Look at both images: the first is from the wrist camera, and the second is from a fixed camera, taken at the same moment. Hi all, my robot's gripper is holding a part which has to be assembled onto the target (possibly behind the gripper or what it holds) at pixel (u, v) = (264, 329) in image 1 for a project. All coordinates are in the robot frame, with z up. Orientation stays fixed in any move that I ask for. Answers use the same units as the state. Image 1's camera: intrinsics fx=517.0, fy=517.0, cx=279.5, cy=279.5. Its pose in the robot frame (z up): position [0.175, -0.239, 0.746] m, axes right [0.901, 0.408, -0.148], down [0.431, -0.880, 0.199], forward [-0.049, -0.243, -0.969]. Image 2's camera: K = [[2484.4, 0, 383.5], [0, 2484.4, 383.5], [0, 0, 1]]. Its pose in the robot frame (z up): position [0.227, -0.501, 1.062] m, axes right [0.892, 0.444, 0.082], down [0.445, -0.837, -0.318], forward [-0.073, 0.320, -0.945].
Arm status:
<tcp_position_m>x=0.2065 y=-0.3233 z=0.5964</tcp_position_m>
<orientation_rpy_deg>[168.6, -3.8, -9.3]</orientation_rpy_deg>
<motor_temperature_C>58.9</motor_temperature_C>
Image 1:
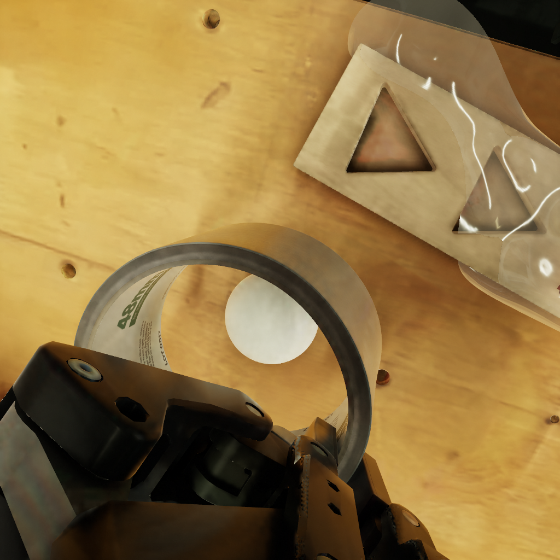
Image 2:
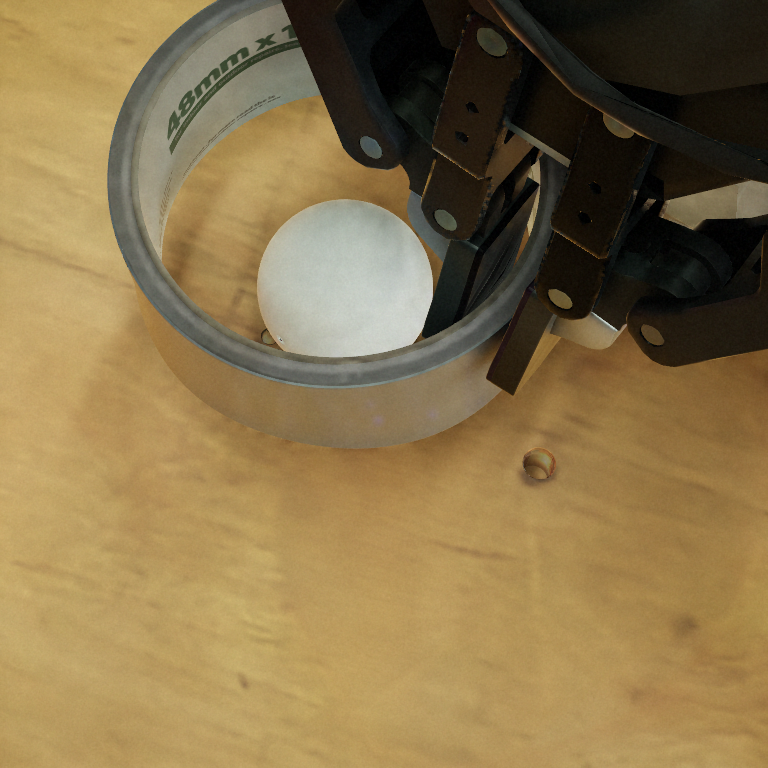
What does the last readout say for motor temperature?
58.9 C

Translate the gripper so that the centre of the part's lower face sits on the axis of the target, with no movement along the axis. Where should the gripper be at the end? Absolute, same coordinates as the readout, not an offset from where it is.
x=0.2073 y=-0.3215 z=0.5964

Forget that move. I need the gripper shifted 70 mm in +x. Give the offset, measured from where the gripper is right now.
x=0.0700 y=0.0000 z=0.0000
